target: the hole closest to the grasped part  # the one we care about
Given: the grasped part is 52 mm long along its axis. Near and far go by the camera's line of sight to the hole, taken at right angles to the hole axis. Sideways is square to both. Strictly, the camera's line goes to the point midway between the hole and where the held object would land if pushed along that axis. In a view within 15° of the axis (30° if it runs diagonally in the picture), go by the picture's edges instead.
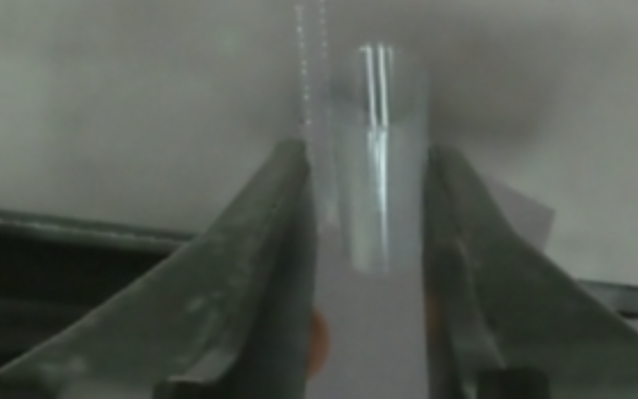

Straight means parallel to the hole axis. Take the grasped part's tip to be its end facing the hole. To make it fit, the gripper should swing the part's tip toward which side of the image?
Left
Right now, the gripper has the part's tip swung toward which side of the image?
Right
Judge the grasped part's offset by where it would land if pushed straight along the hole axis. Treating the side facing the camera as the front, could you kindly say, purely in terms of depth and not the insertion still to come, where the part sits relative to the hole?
In front of it
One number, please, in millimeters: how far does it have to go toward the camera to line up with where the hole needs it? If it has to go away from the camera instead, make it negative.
-1.7 mm
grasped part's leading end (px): (371, 231)
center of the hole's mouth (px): (278, 334)
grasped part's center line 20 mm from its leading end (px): (367, 154)
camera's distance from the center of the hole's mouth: 19.9 cm
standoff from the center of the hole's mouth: 53.0 mm
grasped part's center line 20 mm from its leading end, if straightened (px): (409, 163)
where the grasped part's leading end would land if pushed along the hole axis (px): (298, 359)
